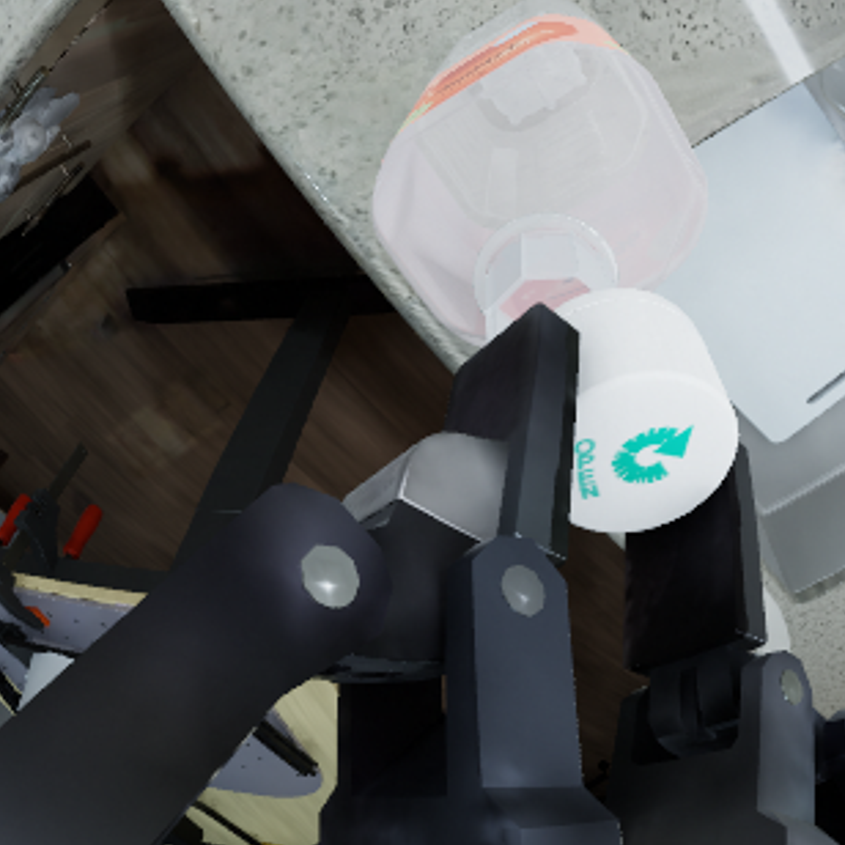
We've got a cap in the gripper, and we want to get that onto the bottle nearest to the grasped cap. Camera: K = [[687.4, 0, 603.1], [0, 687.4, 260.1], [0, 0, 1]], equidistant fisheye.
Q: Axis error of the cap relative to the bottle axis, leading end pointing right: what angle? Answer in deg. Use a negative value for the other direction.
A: -5
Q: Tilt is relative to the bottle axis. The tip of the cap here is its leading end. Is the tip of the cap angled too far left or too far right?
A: Too far left
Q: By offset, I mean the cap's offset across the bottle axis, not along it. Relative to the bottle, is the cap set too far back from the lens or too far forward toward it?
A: Too far forward toward the lens, 2 mm.
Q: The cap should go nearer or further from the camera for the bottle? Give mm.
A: Further, 2 mm.
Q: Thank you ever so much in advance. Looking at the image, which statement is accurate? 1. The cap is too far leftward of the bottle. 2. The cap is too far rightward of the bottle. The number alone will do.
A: 2
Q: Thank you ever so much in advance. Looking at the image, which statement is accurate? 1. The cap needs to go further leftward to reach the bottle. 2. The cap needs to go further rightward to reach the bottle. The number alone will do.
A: 1
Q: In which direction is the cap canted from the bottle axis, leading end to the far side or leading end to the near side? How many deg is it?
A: far side, 1 degree
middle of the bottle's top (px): (553, 332)
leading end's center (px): (609, 375)
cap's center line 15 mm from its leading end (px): (629, 428)
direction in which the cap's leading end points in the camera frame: [-0.19, -0.40, 0.90]
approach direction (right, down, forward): [-0.12, -0.43, 0.90]
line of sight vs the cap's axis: 35 degrees
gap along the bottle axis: 20 mm
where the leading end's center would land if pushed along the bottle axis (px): (596, 316)
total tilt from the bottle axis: 5 degrees
